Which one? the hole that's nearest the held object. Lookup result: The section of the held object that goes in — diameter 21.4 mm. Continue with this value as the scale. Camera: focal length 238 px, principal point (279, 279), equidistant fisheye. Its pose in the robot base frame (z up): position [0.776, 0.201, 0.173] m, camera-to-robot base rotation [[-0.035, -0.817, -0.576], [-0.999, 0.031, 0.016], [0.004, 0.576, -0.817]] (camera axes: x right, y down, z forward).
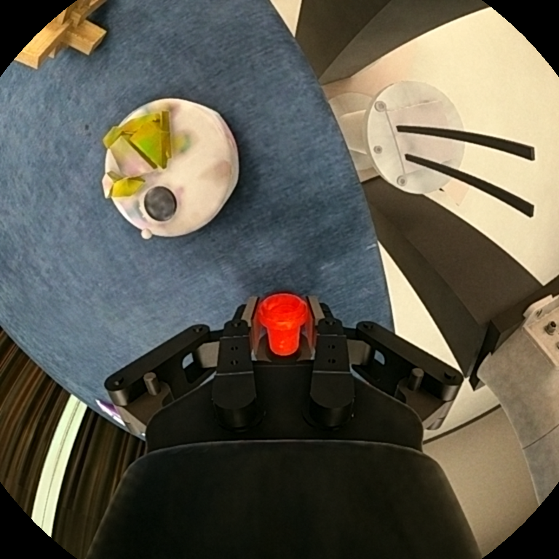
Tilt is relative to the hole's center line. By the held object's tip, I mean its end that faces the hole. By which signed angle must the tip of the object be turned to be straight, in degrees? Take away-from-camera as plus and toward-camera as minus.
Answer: +11°

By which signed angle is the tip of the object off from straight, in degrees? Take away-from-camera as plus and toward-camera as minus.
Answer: -11°

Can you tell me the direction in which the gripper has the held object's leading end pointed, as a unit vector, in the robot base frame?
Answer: [-0.98, 0.00, 0.19]

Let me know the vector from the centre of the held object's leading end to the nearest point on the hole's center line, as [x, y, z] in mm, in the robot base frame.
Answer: [0.0, 0.6, 0.4]
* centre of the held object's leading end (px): (284, 347)
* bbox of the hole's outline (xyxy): [265, 335, 302, 364]
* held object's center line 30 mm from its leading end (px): (282, 310)
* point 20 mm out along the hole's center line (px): (282, 330)
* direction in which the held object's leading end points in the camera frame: [0.04, 0.91, 0.41]
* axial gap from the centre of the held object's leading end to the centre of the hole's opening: 2.1 mm
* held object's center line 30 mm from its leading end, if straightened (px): (283, 316)
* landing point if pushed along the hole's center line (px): (284, 349)
